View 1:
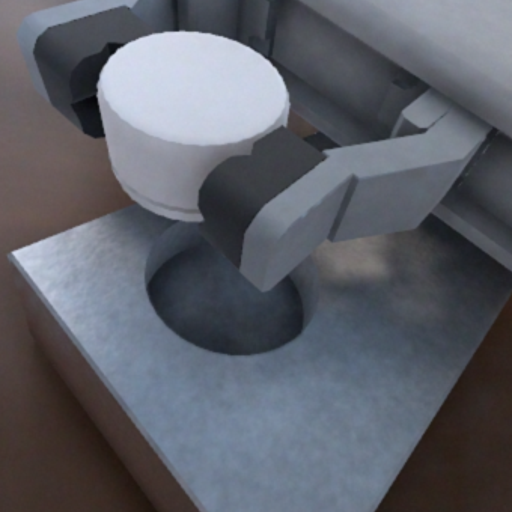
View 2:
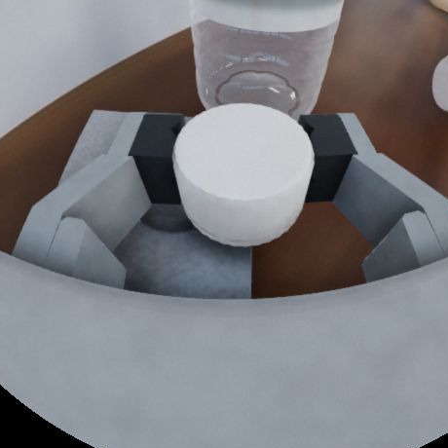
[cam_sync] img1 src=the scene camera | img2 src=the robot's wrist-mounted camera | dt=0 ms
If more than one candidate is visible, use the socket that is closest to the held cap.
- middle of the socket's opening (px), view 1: (238, 273)
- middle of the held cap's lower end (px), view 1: (199, 158)
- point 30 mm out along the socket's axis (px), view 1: (278, 149)
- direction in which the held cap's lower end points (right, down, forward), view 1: [-0.22, 0.58, 0.78]
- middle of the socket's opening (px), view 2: (173, 182)
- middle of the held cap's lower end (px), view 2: (242, 192)
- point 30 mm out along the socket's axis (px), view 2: (149, 116)
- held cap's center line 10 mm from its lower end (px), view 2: (243, 167)
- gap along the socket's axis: 9 mm
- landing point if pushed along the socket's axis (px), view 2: (242, 206)
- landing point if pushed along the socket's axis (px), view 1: (194, 191)

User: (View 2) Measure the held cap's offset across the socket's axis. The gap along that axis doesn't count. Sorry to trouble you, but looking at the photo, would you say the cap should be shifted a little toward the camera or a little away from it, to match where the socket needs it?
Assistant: away

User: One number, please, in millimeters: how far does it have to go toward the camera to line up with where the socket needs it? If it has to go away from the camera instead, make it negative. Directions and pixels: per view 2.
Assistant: -13 mm

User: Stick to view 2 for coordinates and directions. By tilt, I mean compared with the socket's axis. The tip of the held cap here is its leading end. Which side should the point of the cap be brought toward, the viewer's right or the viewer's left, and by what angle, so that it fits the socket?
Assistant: The viewer's right, 2°

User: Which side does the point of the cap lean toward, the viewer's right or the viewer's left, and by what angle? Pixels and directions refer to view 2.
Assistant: The viewer's left, 2°

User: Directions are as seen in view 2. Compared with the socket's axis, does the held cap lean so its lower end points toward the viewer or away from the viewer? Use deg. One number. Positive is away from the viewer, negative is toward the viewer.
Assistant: -10

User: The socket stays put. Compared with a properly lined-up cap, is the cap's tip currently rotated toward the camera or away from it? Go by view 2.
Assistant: The tip is rotated 10° toward the camera.

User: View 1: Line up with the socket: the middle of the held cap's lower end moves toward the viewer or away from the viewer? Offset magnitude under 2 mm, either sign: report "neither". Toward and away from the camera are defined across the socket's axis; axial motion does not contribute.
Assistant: toward

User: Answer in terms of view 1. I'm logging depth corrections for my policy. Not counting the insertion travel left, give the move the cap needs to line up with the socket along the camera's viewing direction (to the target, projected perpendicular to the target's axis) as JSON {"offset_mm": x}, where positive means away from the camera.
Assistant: {"offset_mm": -19}

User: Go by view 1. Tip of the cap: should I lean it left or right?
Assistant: Left.

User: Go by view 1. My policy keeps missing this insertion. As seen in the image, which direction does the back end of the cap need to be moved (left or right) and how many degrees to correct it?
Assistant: Right, 6 degrees
